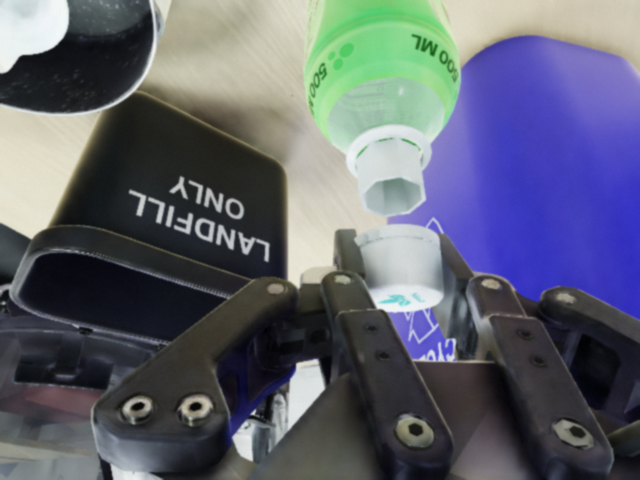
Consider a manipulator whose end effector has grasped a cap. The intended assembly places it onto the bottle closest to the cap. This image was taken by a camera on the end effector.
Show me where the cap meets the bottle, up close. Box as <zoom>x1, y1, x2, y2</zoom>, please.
<zoom>270, 150, 500, 380</zoom>
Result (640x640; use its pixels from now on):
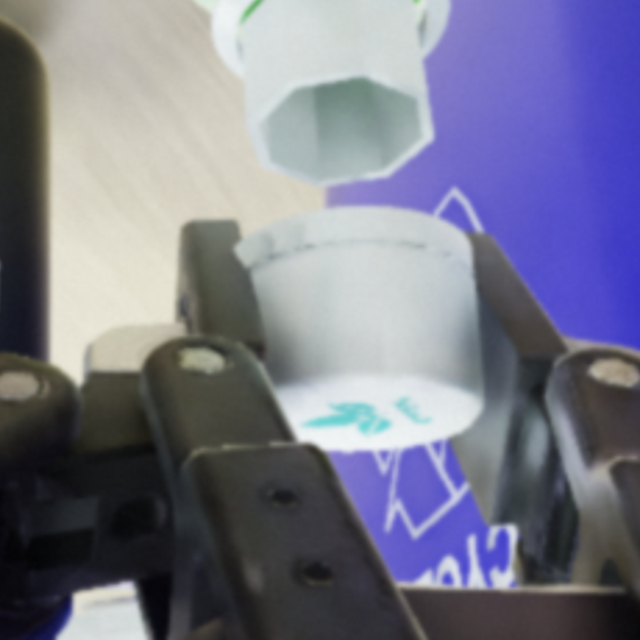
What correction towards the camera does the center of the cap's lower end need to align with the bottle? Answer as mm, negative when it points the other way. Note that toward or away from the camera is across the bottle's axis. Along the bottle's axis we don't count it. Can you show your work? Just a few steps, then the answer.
Leading end at [348, 257], bottle at [340, 131]
Gap along the axis ≈ 16.4 mm
Pushed straight on, it lands at [338, 152]
Its miss has a component of 20.6 px farther from the camera
Scale that way ≈ 4.69 px/mm
Offset = 20.6 / 4.69 = 4.4 mm
Answer: 4.4
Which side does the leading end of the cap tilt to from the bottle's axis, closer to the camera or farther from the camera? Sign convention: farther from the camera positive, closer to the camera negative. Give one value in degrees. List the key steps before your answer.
If it were straight, the cap would be seen about 58° from end-on
It's seen about 66° from end-on
Its rear end leans 66 - 58 = 8° farther from the camera, so its leading end points closer to the camera
Answer: -8
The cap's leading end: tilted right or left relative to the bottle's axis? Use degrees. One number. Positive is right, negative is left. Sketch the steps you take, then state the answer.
Leading end at [348, 257]
20 mm back along its center line: [357, 412]
If it were straight, that would be at [362, 403]
The difference has a component of 5.9 px left
At about 8.68 px/mm, that's 5.9 / 8.68 = 0.7 mm
Its rear end leans asin(0.7 / 20) = 2° that way, so its leading end points right
Answer: 2
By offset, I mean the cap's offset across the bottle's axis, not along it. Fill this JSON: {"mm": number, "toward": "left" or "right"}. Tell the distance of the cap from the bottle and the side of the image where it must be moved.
{"mm": 0.6, "toward": "right"}
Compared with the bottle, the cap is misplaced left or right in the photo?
Left
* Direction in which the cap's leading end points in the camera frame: [0.01, -0.91, 0.42]
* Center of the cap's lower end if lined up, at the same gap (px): [351, 238]
